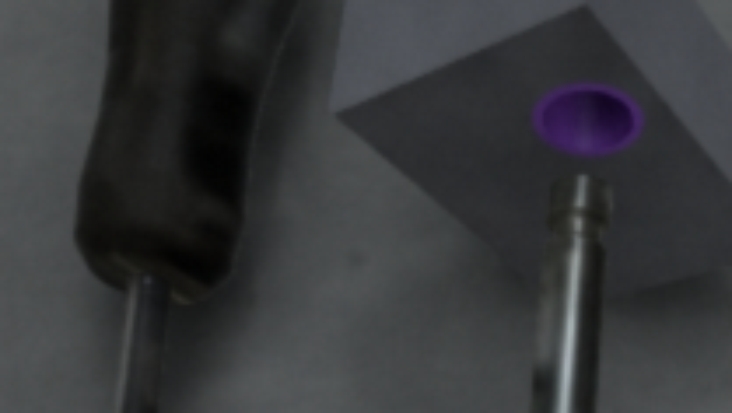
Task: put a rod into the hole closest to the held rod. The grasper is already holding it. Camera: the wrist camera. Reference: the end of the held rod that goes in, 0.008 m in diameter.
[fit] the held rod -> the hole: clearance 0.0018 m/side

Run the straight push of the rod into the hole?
Not yet. Swing the rod's rear end 4 deg toward the camera, pivoting on its leading end. Then guide it straight in.
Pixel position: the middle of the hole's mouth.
(587, 121)
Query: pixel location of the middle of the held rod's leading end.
(580, 189)
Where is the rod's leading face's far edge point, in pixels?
(579, 206)
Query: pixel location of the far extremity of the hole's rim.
(585, 149)
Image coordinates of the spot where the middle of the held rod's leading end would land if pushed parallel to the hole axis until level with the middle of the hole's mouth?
(585, 123)
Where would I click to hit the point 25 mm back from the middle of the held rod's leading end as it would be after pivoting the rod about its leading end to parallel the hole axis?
(566, 367)
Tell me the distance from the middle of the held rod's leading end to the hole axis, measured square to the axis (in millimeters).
0.5 mm
